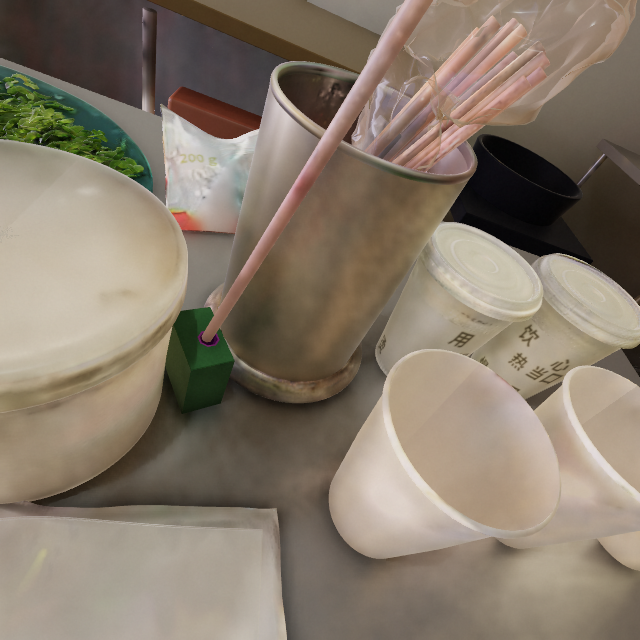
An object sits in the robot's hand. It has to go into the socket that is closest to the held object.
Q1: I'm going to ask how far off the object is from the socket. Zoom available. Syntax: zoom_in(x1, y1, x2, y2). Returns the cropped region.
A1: zoom_in(150, 280, 250, 380)
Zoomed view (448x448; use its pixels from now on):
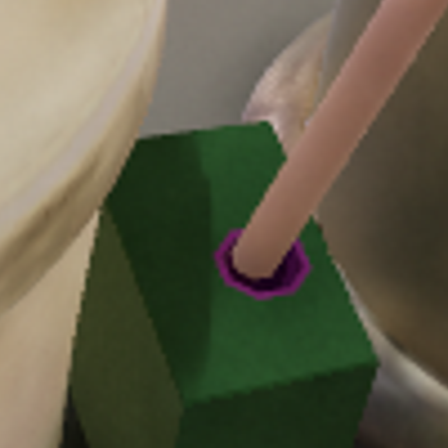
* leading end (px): (254, 259)
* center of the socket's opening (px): (262, 261)
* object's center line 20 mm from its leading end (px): (309, 172)
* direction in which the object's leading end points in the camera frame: [-0.50, 0.50, 0.71]
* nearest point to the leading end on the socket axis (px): (264, 253)
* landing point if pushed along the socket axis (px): (252, 267)
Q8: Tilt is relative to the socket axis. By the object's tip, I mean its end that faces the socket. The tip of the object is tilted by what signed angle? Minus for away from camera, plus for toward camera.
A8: -8°
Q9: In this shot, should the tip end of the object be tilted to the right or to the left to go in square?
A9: It should be tilted to the right.
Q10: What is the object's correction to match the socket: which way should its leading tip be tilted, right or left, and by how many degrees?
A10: Right, 10 degrees
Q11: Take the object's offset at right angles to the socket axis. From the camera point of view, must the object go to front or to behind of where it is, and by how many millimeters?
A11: To behind, 1 mm
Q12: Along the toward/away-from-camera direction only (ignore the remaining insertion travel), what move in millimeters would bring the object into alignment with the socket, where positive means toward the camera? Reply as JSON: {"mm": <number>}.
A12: {"mm": -1}
